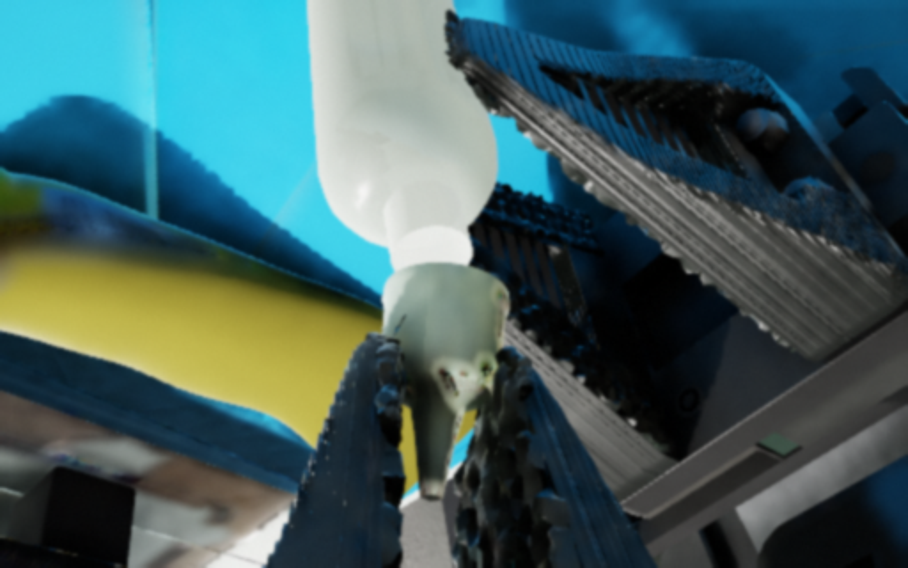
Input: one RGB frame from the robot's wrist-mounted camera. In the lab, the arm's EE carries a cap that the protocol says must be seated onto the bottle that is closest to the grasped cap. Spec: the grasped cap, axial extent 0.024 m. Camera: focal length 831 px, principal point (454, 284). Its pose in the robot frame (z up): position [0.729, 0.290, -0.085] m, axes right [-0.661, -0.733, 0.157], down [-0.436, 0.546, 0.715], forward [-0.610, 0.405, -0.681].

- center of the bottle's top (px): (432, 256)
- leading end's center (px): (446, 294)
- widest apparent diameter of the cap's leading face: 126 px
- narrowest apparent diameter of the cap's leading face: 61 px
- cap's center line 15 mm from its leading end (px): (436, 416)
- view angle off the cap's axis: 61°
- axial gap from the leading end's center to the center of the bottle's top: 12.0 mm
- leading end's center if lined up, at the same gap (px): (445, 324)
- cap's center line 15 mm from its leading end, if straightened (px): (468, 398)
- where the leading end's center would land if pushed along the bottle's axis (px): (432, 226)

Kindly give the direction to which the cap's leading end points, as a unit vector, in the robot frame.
[0.03, -0.33, -0.94]

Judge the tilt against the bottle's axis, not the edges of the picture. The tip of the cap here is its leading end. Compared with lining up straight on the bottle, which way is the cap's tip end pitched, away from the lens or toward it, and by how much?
Toward the lens, 13°

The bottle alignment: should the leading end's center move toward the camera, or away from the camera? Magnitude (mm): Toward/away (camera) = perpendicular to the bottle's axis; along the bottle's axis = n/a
5.3 mm away

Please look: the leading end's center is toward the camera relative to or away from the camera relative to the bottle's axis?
toward

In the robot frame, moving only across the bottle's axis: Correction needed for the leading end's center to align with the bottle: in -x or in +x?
-x

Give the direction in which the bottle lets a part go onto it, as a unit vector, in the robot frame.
[0.00, 0.00, -1.00]

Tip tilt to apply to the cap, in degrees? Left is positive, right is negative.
+14°

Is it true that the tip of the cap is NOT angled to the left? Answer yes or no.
yes

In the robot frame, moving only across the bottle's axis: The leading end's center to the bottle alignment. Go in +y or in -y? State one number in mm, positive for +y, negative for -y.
3.7
